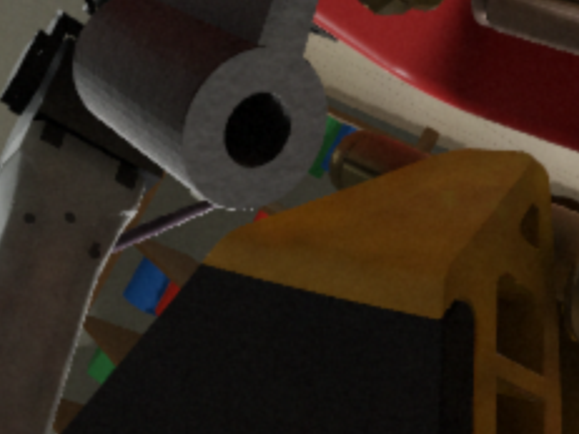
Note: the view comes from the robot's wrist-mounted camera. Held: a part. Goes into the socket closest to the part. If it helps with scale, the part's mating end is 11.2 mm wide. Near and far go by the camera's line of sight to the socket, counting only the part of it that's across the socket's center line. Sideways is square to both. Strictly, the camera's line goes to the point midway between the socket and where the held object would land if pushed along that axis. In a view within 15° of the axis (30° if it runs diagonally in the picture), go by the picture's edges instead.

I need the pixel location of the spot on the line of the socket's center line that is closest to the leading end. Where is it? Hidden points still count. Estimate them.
(360, 187)
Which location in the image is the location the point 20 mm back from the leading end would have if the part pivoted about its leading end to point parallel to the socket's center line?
(438, 204)
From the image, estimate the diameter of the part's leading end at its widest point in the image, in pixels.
67
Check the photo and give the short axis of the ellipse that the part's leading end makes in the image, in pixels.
49
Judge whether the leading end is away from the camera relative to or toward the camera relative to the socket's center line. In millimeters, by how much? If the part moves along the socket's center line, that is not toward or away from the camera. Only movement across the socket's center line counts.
4.2 mm toward
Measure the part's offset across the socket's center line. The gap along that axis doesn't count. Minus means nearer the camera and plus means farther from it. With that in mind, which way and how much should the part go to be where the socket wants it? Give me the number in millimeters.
+4.2 mm
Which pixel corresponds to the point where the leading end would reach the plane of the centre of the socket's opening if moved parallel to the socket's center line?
(251, 107)
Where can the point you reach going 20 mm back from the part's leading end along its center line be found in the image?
(439, 200)
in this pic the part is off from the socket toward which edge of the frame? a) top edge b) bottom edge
a
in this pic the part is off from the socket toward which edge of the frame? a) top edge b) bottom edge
a
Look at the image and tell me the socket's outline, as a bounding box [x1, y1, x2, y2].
[224, 92, 291, 167]
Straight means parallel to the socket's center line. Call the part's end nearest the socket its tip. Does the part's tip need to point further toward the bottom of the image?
No
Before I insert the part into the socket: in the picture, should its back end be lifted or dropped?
Dropped
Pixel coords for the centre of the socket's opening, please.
(258, 130)
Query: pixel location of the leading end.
(353, 161)
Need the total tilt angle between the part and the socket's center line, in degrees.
2
